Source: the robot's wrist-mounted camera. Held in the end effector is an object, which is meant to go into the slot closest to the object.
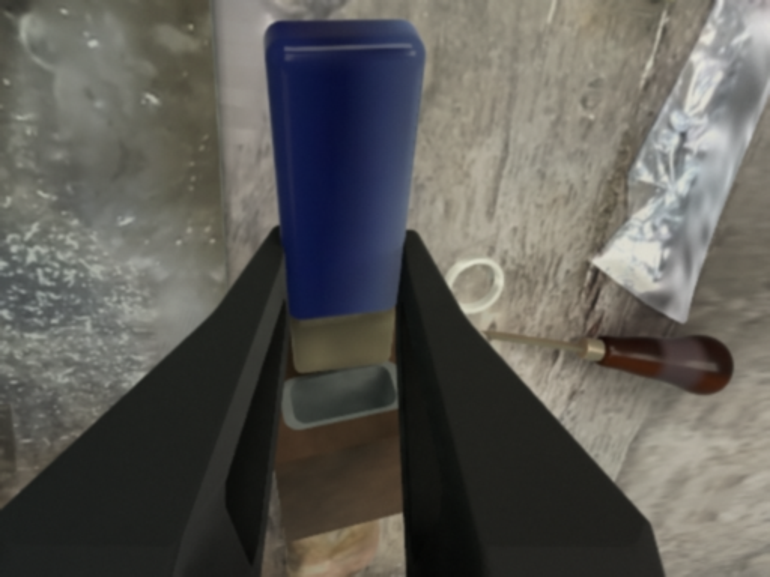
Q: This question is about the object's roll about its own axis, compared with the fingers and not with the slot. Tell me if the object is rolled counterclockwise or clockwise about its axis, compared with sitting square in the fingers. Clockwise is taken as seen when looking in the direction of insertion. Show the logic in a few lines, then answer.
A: Across its leading end, its midline runs from [293, 358] to [386, 347]
Square in the fingers, that would run from [293, 351] to [387, 354]
So it's rolled about 11° counterclockwise
Answer: Counterclockwise

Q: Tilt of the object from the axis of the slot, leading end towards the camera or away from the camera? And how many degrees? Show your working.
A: If it were straight, the object would be seen about 36° from end-on
It's seen about 37° from end-on
Its tail end leans 37 - 36 = 1° away from the camera, so its leading end points towards the camera
Answer: Towards, 1°

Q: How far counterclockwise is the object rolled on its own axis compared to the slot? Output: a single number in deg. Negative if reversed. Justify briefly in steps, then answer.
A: Across its leading end, its midline runs from [293, 358] to [386, 347]
Matched to the slot, that would run from [293, 361] to [386, 344]
So it's rolled about 4° clockwise
Answer: -4

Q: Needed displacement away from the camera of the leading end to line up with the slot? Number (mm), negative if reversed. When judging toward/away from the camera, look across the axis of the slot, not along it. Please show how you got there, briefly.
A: Leading end at [340, 353], slot at [343, 393]
Gap along the axis ≈ 5.6 mm
Pushed straight in, it lands at [340, 366]
Its miss has a component of 26.6 px away from the camera
Scale that way ≈ 3.4 px/mm
Offset = 26.6 / 3.4 = 7.8 mm
Answer: -7.8

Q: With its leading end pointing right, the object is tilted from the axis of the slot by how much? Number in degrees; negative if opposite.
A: -1

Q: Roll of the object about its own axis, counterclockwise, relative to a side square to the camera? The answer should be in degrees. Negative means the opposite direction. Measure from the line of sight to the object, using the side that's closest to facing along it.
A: 11

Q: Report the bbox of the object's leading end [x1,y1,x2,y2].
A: [293, 333, 388, 376]

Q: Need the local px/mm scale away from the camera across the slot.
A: 3.5

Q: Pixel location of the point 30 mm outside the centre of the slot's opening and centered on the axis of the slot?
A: [345, 313]

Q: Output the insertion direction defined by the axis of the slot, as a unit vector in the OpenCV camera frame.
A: [-0.07, 0.67, 0.74]

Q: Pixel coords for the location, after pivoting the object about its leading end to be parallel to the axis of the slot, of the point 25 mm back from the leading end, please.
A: [342, 283]
